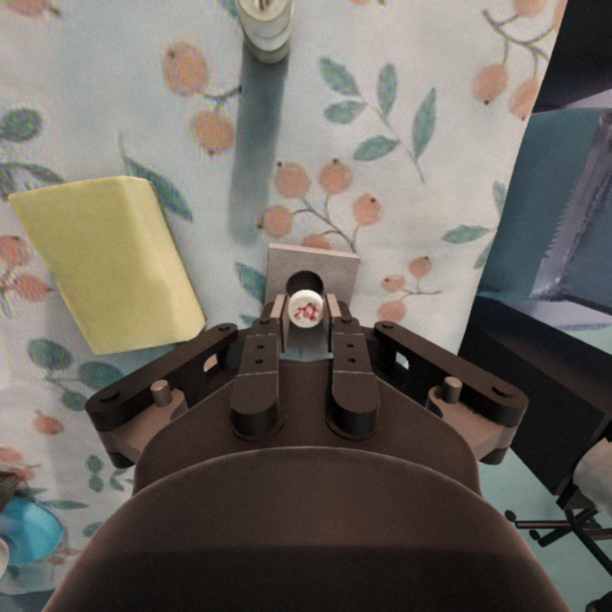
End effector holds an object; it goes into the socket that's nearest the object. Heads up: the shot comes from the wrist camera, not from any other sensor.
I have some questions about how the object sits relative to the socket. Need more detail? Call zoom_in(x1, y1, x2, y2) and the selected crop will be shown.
zoom_in(250, 250, 360, 360)
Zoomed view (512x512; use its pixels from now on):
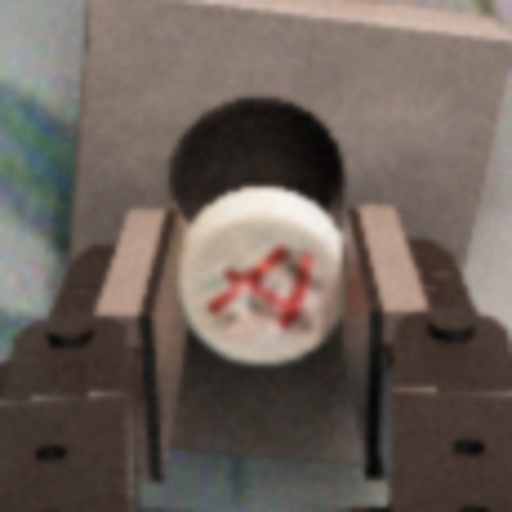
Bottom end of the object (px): [262, 262]
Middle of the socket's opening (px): [256, 184]
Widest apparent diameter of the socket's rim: 178 px
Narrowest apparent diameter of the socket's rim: 168 px
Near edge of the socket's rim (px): [244, 98]
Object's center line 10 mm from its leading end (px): [262, 292]
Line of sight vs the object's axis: 24 degrees
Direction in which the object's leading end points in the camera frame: [0.00, -0.41, 0.91]
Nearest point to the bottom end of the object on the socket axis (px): [257, 193]
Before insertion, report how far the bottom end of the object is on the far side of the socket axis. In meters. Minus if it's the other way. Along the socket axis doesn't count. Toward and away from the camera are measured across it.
+0.0107
